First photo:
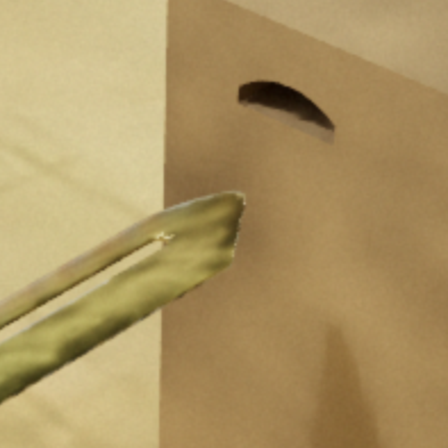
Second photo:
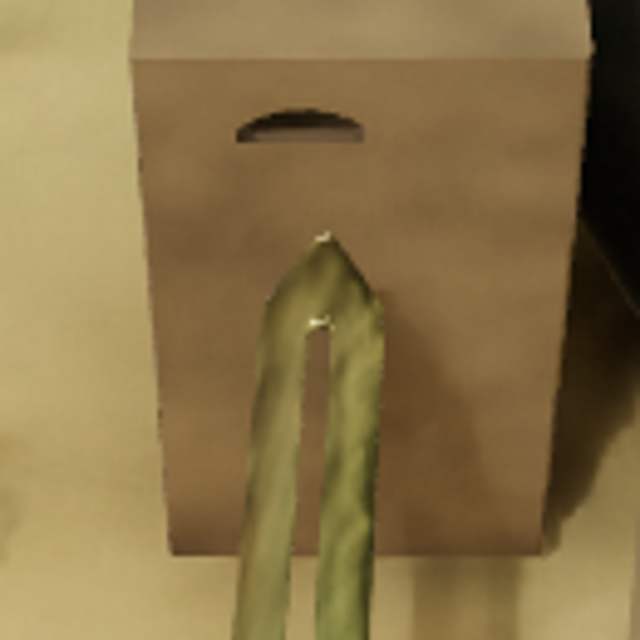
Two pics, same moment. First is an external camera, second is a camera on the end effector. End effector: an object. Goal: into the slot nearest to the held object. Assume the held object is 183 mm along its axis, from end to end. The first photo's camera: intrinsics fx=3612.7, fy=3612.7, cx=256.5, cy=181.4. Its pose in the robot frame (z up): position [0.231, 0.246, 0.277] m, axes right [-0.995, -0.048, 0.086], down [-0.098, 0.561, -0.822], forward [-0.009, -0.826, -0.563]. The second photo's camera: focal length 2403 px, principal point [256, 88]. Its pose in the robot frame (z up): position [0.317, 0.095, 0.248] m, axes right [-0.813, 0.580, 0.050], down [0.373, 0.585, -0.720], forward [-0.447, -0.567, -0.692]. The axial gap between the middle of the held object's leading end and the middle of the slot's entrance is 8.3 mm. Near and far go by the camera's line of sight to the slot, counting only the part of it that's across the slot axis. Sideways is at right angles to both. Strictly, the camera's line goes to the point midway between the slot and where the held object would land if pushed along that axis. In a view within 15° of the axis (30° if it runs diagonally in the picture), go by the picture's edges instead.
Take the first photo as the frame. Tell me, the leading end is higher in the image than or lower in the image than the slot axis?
lower
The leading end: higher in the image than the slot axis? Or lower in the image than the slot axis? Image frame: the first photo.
lower
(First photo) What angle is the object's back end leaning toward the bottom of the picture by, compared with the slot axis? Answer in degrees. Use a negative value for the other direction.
0
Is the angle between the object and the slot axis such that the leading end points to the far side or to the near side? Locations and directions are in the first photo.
near side
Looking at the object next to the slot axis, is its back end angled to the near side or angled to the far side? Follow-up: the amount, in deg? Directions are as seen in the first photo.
far side, 5°
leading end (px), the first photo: [241, 195]
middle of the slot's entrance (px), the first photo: [286, 105]
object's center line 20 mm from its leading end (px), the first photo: [74, 301]
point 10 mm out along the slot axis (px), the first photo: [211, 150]
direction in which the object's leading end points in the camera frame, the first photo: [0.68, -0.43, 0.60]
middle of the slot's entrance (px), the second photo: [300, 126]
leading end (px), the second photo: [326, 236]
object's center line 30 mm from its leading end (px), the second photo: [303, 558]
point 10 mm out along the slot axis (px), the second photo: [299, 215]
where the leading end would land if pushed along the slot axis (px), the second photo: [326, 163]
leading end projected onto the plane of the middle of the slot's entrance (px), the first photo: [303, 157]
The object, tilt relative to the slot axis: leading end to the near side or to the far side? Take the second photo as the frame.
near side
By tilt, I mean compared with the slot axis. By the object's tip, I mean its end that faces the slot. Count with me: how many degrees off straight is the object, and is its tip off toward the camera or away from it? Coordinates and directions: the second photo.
4 degrees, toward the camera.
